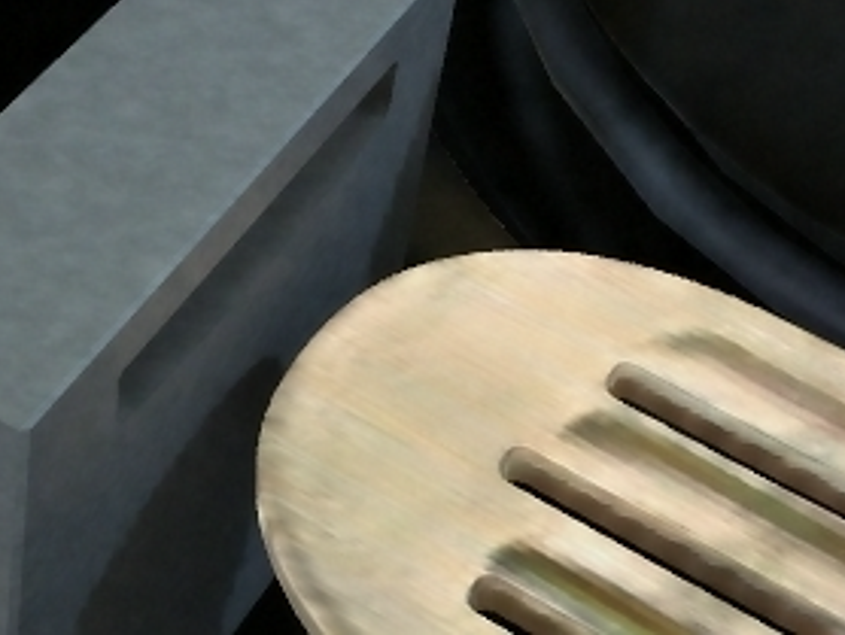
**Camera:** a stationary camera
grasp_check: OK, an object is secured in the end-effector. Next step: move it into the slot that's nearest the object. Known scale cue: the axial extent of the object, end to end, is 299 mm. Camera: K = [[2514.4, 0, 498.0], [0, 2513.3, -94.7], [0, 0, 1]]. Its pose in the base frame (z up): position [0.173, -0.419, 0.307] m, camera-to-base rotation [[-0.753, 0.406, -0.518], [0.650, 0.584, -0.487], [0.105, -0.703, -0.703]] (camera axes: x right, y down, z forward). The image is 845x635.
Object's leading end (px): [302, 361]
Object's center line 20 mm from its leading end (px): [495, 461]
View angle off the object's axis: 74 deg
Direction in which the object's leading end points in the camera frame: [-0.88, -0.39, 0.28]
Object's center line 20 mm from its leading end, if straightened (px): [495, 462]

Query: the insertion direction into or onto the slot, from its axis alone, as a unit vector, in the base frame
[0.36, -0.93, 0.00]

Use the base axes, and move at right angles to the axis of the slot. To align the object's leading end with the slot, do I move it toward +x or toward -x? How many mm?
2.3 mm -x

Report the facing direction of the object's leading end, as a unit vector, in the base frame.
[0.36, -0.93, -0.01]

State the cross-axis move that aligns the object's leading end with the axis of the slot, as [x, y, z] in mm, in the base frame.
[-2.3, -0.9, 11.0]

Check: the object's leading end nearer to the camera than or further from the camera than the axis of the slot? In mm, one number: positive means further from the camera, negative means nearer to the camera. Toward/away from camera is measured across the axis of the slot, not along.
8.0

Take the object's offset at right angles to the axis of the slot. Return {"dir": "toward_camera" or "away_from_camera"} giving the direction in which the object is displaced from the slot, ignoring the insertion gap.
{"dir": "away_from_camera"}

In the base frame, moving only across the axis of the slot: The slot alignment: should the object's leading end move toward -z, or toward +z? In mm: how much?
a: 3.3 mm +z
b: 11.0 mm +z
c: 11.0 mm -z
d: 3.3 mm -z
b

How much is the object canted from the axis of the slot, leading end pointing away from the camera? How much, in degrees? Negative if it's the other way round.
1

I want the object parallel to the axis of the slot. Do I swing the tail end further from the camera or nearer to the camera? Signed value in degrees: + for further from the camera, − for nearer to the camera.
1
